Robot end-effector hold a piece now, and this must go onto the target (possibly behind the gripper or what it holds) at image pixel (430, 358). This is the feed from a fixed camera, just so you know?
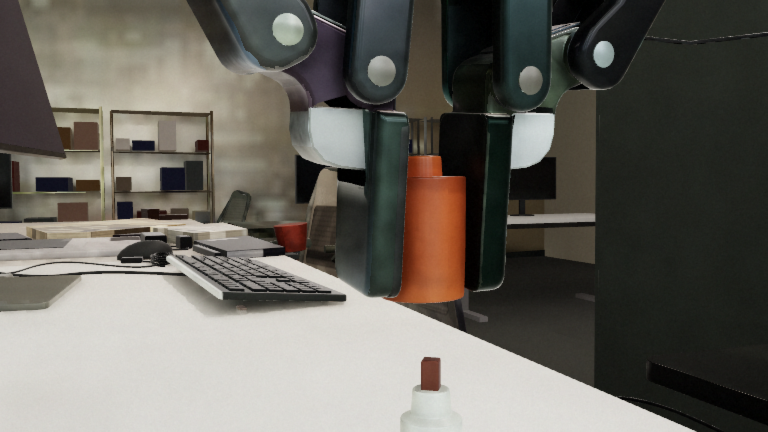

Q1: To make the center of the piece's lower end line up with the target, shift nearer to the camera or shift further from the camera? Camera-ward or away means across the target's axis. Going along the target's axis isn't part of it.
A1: Nearer
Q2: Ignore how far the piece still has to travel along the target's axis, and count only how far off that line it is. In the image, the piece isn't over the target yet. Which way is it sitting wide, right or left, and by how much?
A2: Left, 2 mm
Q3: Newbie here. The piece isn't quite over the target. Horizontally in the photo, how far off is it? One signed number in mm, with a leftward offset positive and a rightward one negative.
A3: +2 mm
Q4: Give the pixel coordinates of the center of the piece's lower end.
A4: (421, 296)
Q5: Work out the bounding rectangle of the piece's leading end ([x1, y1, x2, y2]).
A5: [379, 289, 464, 303]
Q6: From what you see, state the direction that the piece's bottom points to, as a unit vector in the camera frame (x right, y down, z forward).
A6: [0.02, 1.00, 0.05]
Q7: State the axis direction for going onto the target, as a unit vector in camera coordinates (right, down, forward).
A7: [0.01, 1.00, 0.04]
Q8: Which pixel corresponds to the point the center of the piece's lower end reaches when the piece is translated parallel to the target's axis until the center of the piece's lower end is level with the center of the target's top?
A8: (422, 347)
